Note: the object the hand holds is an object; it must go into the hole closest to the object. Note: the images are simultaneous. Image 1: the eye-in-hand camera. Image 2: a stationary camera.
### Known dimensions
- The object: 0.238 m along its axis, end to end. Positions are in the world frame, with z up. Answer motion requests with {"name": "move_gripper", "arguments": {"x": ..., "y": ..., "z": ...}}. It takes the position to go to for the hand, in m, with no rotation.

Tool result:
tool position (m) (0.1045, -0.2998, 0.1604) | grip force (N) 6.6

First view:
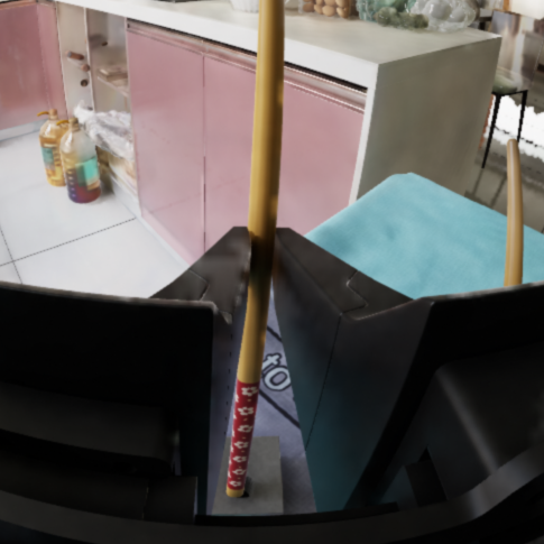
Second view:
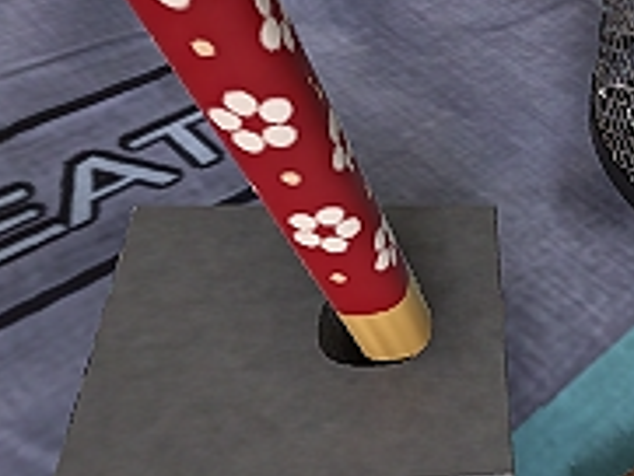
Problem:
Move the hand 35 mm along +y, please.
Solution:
{"name": "move_gripper", "arguments": {"x": 0.1045, "y": -0.2648, "z": 0.1604}}

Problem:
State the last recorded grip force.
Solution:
6.6 N
